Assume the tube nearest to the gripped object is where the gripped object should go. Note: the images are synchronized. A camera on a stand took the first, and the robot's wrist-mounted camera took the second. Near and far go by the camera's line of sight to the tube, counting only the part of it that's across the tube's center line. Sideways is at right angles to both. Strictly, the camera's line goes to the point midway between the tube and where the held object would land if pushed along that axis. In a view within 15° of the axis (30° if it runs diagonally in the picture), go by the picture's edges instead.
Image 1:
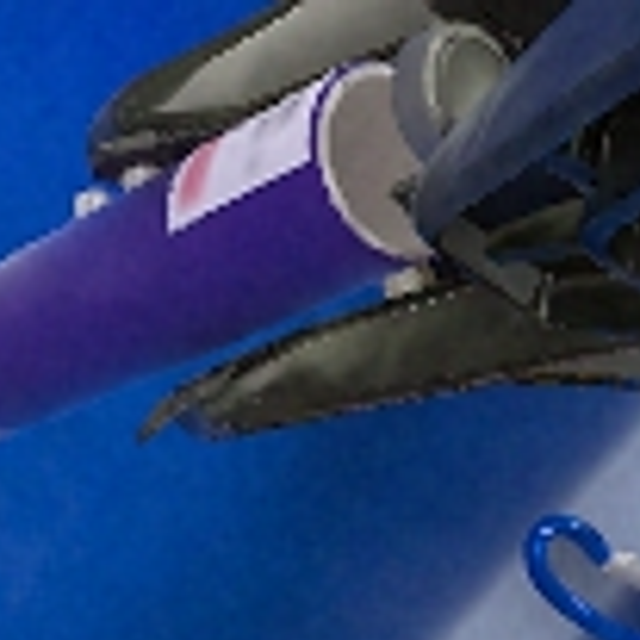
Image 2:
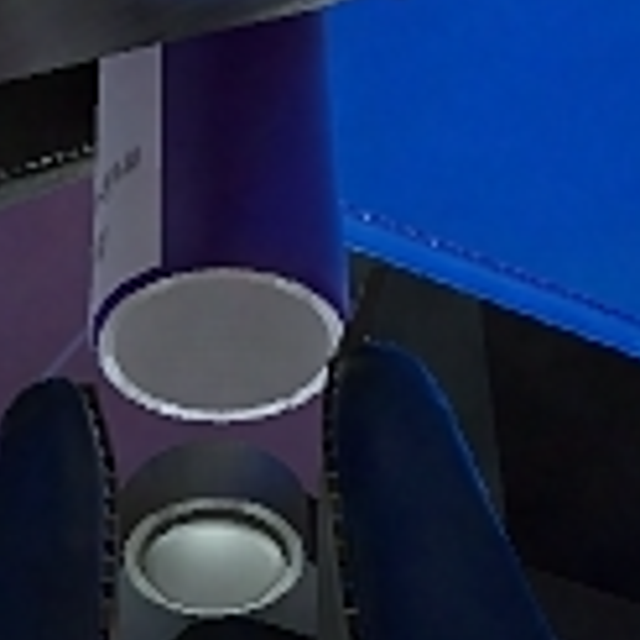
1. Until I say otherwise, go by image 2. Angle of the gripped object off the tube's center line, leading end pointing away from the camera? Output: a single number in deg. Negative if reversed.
6

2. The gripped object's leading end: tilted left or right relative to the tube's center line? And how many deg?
left, 1 degree

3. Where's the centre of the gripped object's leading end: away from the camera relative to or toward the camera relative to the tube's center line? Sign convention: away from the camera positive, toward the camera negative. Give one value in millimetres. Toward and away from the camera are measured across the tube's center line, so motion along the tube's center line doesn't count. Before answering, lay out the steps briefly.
Image 2: leading end at [213, 498], tube at [222, 345]
Image 1: leading end at [440, 107], tube at [394, 162]
Let g be the gap along the axis, d the offset away from image 2's camera, and s the offset to the right in image 2
s ≈ -0.5 mm
In image 2 it looks 6.6 mm out along the axis: 0.84 g + 0.55 d = 6.6
In image 1 it looks 4.0 mm out along the axis: 0.67 g - 0.48 d - 0.57 s = 4.0
Solving: g = 6.8 mm, d = 1.7 mm
Answer: 1.7
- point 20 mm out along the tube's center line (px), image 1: [602, 53]
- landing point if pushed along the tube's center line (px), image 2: [212, 365]
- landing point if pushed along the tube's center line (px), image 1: [375, 142]

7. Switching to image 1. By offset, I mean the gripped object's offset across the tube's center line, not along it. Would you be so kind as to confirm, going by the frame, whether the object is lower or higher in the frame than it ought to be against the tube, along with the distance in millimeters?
Higher, 1.6 mm
